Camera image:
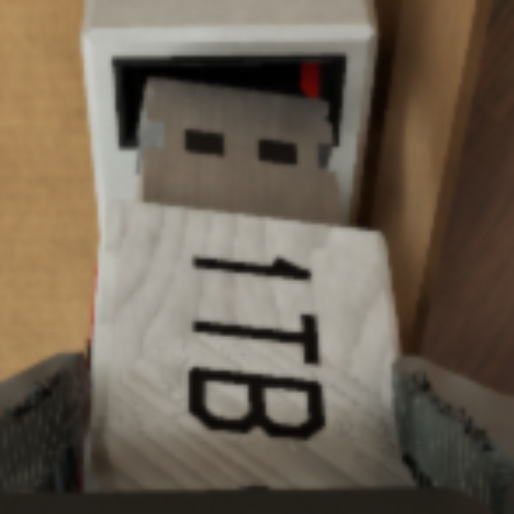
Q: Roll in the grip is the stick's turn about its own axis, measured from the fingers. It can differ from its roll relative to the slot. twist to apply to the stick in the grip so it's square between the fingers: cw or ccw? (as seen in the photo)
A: ccw
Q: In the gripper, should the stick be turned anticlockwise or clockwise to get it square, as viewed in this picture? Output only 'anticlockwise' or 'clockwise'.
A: anticlockwise
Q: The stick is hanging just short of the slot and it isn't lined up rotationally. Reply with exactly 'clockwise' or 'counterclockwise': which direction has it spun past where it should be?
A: clockwise
